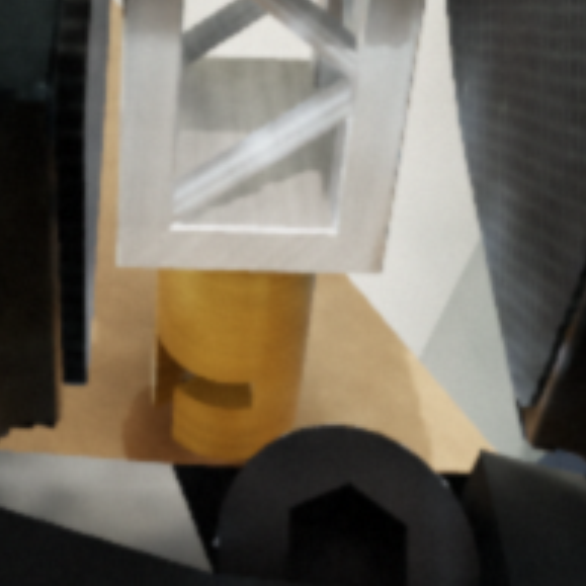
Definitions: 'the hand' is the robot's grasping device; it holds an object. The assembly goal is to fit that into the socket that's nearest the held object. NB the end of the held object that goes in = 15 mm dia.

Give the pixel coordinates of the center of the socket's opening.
(209, 450)
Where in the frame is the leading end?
(225, 397)
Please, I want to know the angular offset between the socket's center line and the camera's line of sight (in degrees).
47°
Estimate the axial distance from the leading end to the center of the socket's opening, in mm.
5.0 mm
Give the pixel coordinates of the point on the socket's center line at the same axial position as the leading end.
(224, 413)
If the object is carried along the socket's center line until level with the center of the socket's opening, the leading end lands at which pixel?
(209, 433)
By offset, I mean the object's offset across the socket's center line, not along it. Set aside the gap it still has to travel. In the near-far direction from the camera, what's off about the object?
It's too far from the camera.
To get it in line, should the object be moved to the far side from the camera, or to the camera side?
To the camera side, 2.1 mm.
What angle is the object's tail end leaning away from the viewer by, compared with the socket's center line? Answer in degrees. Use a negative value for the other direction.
-14
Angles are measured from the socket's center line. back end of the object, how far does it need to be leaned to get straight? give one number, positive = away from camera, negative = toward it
+14°
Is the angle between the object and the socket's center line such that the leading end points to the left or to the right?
Right
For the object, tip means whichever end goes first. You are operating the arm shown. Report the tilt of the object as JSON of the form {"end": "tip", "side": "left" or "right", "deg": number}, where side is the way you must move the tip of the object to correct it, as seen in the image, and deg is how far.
{"end": "tip", "side": "left", "deg": 11}
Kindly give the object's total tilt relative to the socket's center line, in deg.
18°
